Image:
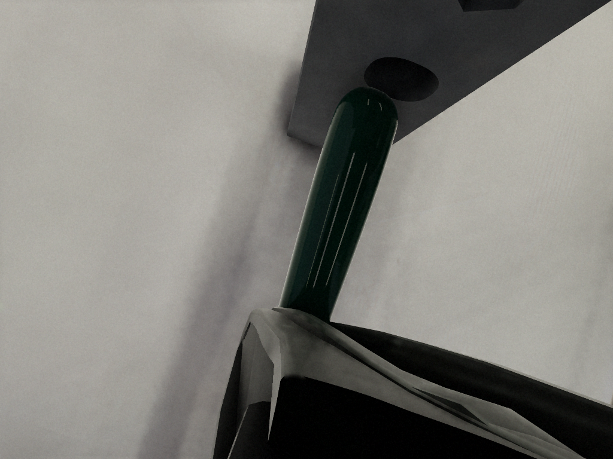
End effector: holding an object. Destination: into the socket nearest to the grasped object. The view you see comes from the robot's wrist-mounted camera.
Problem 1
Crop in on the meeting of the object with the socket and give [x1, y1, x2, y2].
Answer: [200, 10, 530, 340]
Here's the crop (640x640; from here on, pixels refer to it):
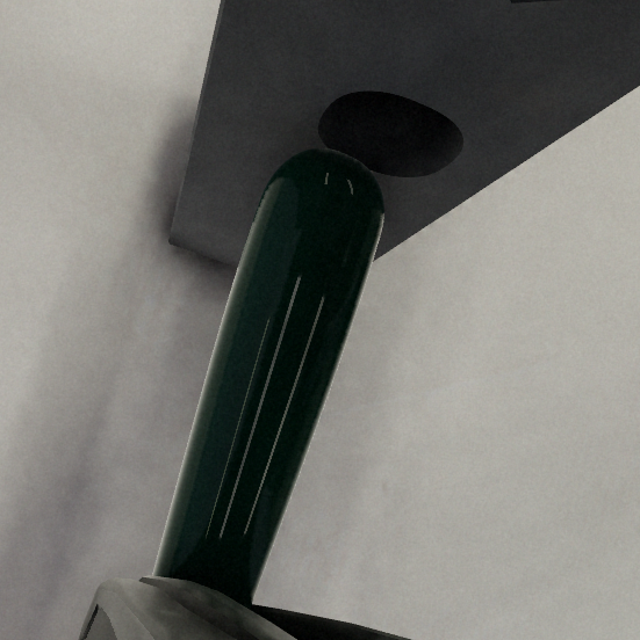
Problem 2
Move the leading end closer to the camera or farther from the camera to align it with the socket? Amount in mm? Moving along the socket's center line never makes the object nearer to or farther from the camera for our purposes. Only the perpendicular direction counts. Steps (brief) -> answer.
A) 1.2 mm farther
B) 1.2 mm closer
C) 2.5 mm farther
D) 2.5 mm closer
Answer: Leading end at (338, 158), socket at (388, 138)
Gap along the axis ≈ 2.7 mm
Pushed straight in, it lands at (344, 138)
Its miss has a component of 6.7 px farther from the camera
Scale that way ≈ 5.44 px/mm
Offset = 6.7 / 5.44 = 1.2 mm
Final answer: B
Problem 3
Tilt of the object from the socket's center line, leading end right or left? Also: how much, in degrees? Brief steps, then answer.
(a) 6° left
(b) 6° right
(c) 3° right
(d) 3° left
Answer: Leading end at (338, 158)
50 mm back along its center line: (216, 541)
If it were straight, that would be at (231, 550)
The difference has a component of 18.0 px left
At about 8.16 px/mm, that's 18.0 / 8.16 = 2.2 mm
Its rear end leans asin(2.2 / 50) = 3° that way, so its leading end points right
Final answer: c
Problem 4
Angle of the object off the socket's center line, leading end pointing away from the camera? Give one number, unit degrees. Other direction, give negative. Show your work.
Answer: Leading end at (338, 158)
50 mm back along its center line: (216, 541)
If it were straight, that would be at (231, 550)
The difference has a component of 3.9 px farther from the camera
At about 1.57 px/mm, that's 3.9 / 1.57 = 2.5 mm
Its rear end leans asin(2.5 / 50) = 3° that way, so its leading end points closer to the camera
Final answer: -3
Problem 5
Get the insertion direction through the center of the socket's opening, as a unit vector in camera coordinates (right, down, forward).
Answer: [0.27, -0.96, 0.04]
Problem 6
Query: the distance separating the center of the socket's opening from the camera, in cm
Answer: 7.3 cm
